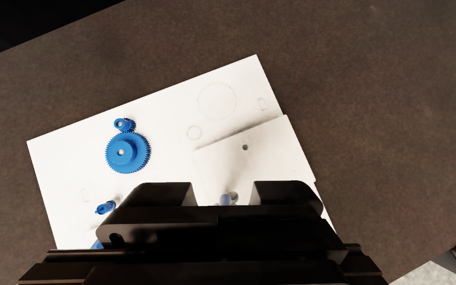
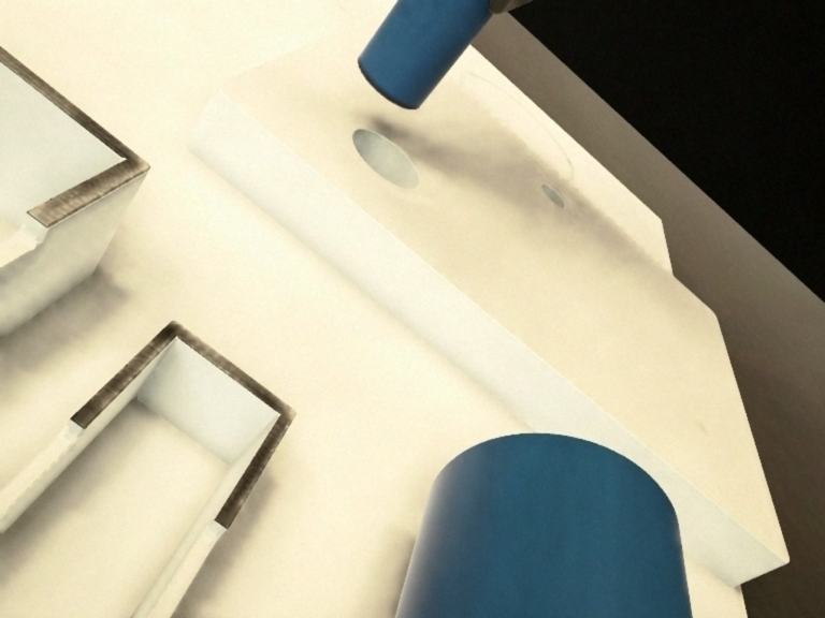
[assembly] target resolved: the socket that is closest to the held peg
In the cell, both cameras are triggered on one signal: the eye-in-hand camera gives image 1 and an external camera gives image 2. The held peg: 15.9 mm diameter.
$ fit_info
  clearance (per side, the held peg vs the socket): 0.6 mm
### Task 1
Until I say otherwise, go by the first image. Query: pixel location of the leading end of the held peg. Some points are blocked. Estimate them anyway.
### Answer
(225, 200)

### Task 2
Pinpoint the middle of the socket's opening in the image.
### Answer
(232, 197)

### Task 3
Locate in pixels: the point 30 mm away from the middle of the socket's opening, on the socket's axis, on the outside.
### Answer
(233, 205)

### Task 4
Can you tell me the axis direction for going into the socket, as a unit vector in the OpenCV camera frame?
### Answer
[-0.01, 0.08, 1.00]

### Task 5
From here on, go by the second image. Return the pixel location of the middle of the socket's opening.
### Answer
(387, 157)

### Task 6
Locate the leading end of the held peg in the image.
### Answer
(388, 83)

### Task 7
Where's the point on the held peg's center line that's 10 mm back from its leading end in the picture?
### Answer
(417, 44)

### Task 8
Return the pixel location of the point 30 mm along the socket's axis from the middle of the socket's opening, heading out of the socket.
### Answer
(479, 43)

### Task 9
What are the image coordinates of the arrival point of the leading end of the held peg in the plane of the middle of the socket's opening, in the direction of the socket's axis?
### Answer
(358, 123)

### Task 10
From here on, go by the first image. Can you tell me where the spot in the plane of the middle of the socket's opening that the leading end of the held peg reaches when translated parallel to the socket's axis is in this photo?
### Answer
(225, 197)

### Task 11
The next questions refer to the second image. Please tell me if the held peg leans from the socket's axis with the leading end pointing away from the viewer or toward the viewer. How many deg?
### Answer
1 degree away

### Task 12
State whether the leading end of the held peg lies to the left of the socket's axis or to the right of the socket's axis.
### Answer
Left

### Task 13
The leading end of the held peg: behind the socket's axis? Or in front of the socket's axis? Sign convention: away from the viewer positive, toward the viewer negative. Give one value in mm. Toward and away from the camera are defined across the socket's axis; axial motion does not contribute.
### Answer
4.2

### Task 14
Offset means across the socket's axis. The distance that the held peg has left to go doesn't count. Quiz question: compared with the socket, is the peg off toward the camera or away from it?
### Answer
Away from it
